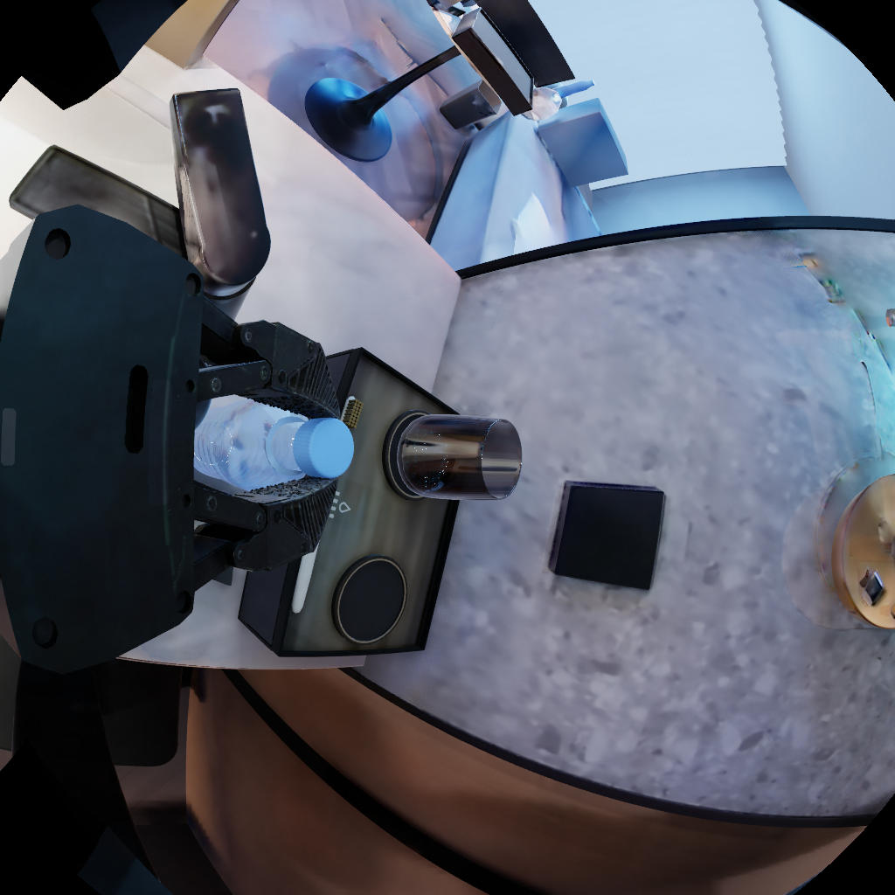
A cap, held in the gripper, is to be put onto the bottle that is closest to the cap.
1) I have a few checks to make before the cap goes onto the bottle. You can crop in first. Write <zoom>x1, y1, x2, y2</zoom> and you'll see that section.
<zoom>250, 410, 350, 510</zoom>
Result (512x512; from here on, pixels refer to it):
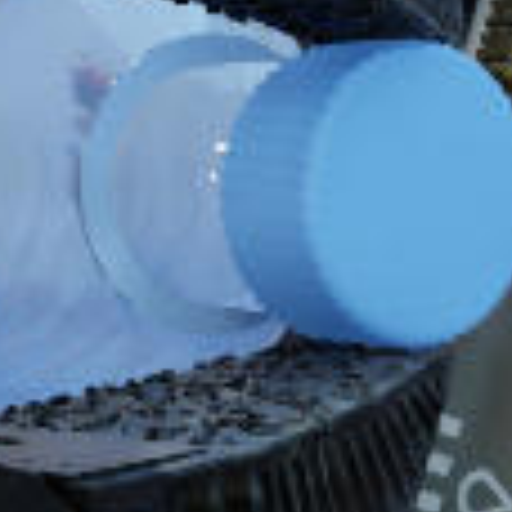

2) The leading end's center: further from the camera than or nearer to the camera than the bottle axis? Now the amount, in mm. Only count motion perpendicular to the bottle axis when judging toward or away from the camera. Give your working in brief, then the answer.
Leading end at [339, 192], bottle at [264, 186]
Gap along the axis ≈ 3.6 mm
Pushed straight on, it lands at [321, 191]
Its miss has a component of 57.2 px further from the camera
Scale that way ≈ 8.31 px/mm
Offset = 57.2 / 8.31 = 6.9 mm
=> further, 6.9 mm

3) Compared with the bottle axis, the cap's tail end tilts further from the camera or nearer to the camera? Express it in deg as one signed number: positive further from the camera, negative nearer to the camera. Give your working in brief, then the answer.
Leading end at [339, 192]
10 mm back along its center line: [402, 193]
If it were straight, that would be at [393, 195]
The difference has a component of 9.3 px further from the camera
At about 8.42 px/mm, that's 9.3 / 8.42 = 1.1 mm
Its tail end leans asin(1.1 / 10) = 6° that way, so its leading end points nearer to the camera
=> 6
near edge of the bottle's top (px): [154, 181]
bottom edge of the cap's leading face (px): [336, 341]
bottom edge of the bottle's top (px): [260, 312]
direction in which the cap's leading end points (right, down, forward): [-0.84, -0.01, 0.54]
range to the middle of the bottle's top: 20.6 cm
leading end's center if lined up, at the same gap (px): [282, 187]
